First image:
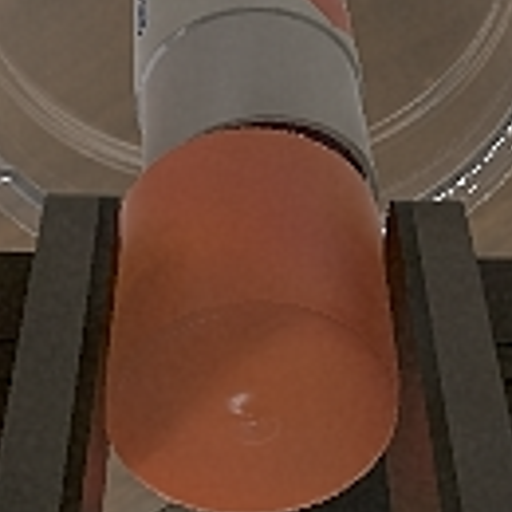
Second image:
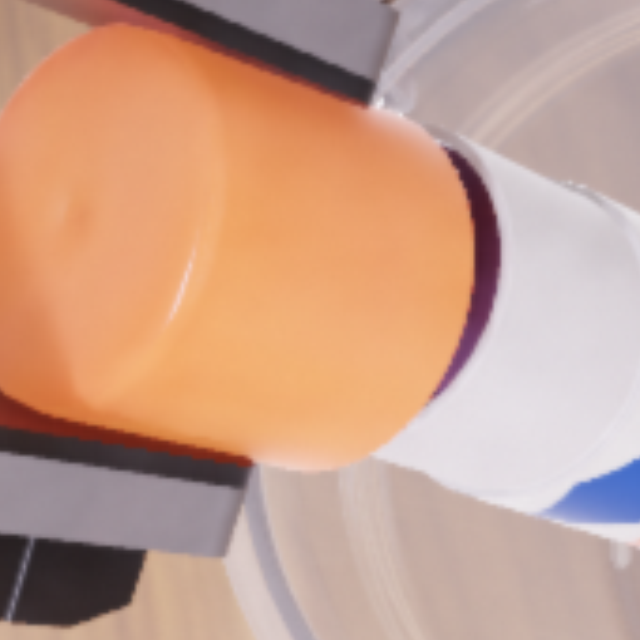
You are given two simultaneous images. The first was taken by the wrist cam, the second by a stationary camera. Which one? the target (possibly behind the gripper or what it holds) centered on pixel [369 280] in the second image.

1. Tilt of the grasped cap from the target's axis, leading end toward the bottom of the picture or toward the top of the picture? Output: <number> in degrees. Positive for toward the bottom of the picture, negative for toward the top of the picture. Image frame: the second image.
-4

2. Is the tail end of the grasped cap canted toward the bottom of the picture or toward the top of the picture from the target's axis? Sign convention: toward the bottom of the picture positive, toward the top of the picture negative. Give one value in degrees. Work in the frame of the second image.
4

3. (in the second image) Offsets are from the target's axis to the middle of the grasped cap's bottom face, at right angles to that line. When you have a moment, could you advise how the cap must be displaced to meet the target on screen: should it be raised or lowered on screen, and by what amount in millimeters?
Raised, 1.6 mm

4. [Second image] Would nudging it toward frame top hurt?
No

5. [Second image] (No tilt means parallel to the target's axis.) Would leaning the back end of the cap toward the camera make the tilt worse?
No

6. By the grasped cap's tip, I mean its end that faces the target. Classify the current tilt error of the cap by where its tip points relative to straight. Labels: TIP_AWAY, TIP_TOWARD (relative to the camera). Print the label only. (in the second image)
TIP_TOWARD

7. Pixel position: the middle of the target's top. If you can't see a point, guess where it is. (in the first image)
(262, 208)

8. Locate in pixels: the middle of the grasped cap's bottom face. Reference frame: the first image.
(249, 235)

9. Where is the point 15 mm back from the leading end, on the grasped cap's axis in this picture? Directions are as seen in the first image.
(251, 338)

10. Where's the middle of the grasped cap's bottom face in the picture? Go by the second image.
(330, 288)

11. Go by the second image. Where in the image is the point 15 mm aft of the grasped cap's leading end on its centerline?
(180, 245)

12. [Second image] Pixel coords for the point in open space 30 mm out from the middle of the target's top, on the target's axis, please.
(84, 167)

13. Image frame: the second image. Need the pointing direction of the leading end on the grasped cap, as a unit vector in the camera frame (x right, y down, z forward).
[0.76, 0.19, 0.62]

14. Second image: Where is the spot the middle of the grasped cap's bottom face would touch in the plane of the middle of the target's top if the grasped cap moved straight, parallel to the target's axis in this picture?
(362, 300)

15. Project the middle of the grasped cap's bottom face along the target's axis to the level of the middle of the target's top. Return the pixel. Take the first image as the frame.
(247, 210)

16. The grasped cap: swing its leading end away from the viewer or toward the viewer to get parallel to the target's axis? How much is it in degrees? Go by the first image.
Toward, 4°

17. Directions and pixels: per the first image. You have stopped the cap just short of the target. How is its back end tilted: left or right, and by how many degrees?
Left, 3°

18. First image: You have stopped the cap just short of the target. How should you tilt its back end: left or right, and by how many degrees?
Right, 3°
